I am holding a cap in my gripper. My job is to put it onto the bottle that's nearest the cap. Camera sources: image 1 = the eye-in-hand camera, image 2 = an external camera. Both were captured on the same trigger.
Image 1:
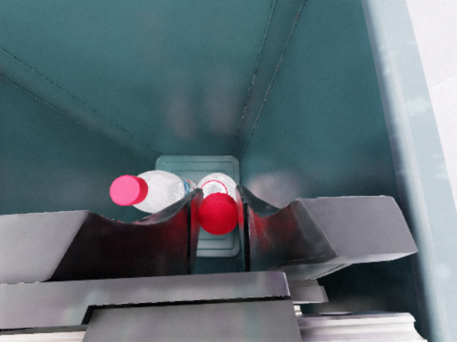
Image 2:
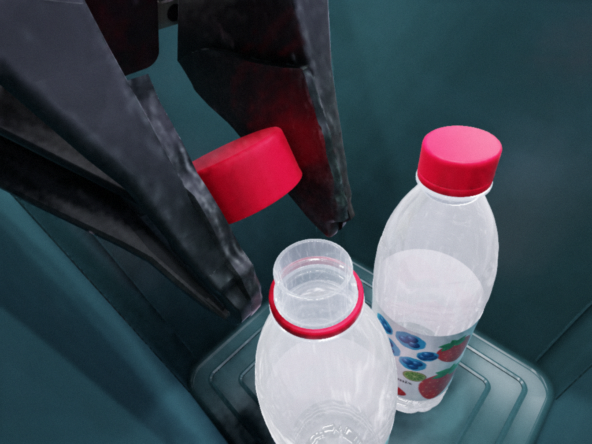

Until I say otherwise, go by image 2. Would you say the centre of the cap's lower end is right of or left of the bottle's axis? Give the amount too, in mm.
14.6 mm left

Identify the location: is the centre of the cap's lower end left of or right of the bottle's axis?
Left

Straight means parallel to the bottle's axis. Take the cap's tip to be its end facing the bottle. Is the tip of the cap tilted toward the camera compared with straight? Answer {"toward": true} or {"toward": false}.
{"toward": true}

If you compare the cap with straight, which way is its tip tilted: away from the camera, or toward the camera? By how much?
Toward the camera, 21 degrees

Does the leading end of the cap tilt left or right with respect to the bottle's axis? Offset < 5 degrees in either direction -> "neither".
Right

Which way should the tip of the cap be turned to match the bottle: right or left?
Left

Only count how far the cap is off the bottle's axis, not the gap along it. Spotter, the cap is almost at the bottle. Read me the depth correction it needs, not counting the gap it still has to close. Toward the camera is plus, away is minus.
+5.2 mm

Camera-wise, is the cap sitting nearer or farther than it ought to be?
farther
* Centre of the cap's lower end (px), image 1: (219, 209)
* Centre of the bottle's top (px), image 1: (212, 194)
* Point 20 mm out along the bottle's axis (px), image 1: (210, 194)
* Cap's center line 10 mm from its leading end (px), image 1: (218, 216)
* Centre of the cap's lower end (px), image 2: (247, 197)
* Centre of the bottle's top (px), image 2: (312, 266)
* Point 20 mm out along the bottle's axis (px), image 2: (307, 218)
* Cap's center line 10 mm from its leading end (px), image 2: (230, 163)
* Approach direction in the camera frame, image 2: [0.10, 0.73, 0.67]
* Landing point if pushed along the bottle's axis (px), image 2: (264, 262)
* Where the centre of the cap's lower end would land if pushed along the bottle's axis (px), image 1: (220, 207)
